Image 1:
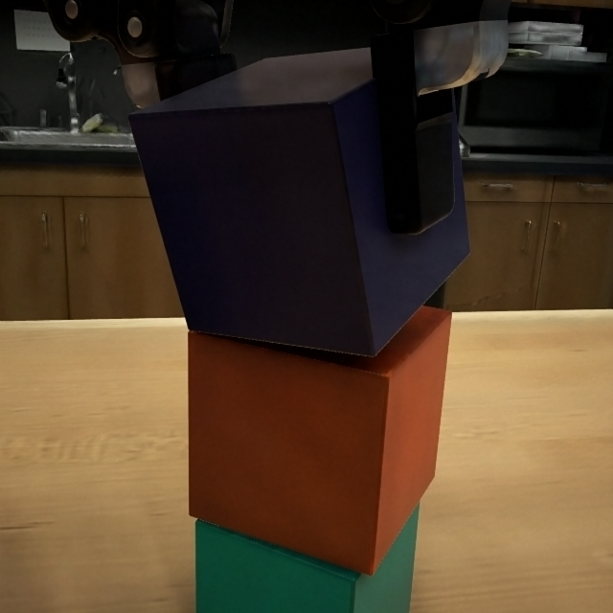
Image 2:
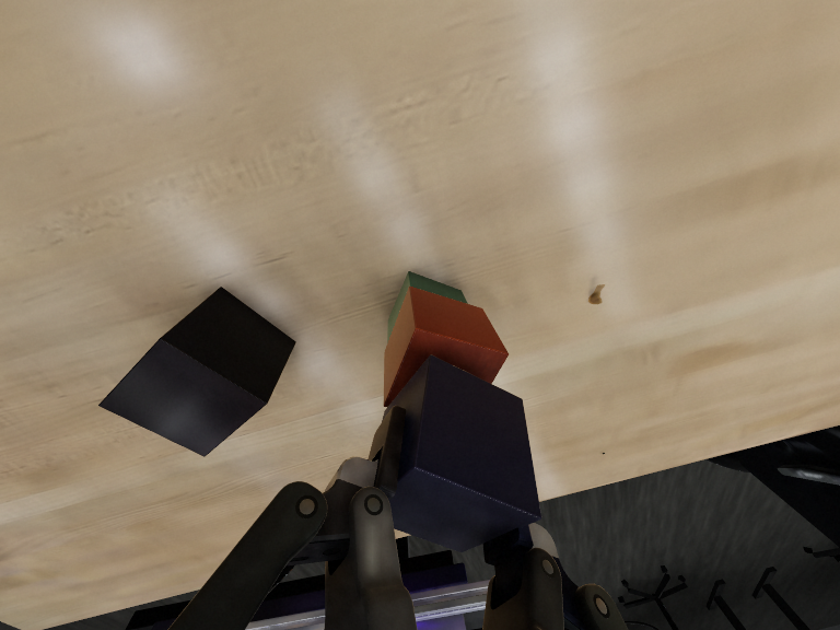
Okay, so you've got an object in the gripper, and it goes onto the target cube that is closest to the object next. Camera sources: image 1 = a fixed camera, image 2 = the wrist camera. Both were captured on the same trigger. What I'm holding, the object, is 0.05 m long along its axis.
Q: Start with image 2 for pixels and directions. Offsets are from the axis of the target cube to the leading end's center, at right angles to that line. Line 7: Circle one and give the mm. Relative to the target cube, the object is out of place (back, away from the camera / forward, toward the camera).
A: Back, away from the camera, 7 mm
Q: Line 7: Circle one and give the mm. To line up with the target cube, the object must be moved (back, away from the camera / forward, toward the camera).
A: Forward, toward the camera, 7 mm
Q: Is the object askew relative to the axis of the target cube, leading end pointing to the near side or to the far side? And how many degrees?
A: 5.6° to the near side
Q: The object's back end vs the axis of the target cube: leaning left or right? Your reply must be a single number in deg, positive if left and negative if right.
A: +14.3
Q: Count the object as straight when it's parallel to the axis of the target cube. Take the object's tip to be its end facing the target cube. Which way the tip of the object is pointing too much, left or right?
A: It points too much to the right.
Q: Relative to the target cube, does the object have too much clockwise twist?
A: Yes.
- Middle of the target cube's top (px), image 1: (327, 319)
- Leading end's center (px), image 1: (332, 291)
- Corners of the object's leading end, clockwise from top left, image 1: (187, 331), (303, 244), (471, 253), (374, 358)
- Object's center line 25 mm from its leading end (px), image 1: (313, 190)
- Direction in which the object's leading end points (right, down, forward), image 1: [0.19, 0.88, 0.43]
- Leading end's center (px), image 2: (449, 404)
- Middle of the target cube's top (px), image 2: (444, 381)
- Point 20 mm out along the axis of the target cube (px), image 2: (451, 410)
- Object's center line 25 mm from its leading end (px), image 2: (445, 452)
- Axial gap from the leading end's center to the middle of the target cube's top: 9 mm
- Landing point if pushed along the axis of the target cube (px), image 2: (446, 391)
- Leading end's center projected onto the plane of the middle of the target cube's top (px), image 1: (330, 329)
